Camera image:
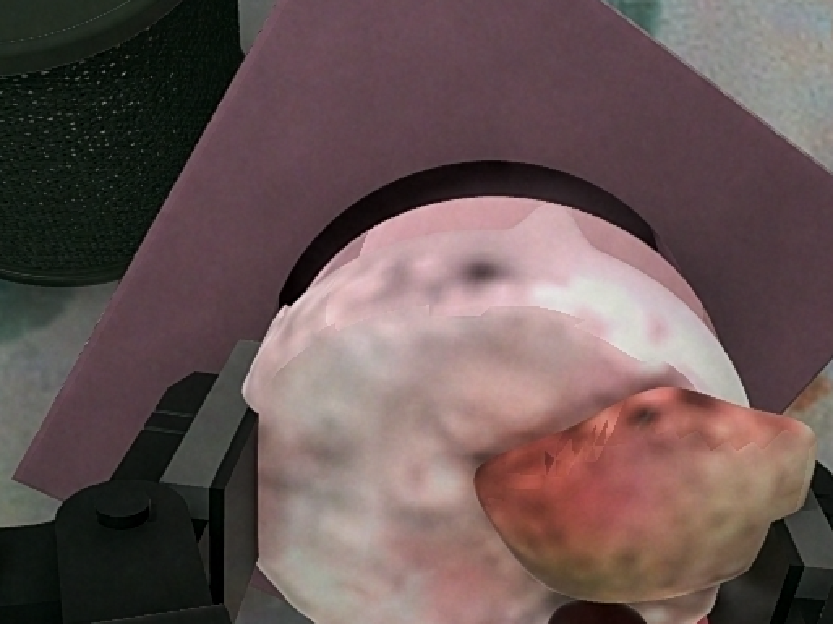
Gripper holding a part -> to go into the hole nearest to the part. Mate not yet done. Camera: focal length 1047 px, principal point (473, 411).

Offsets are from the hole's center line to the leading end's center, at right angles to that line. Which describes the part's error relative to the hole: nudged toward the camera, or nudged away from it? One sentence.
It's nudged toward the camera.

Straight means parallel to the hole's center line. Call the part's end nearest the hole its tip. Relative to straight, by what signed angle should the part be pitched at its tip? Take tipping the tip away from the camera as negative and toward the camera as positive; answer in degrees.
-6°

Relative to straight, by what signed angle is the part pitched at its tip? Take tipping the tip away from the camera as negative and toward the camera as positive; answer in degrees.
+6°

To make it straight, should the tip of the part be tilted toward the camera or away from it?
The tip should be tilted 6° away from the camera.

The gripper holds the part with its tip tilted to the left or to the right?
The tip is tilted to the right.

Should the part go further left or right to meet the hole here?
left

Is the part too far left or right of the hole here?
right
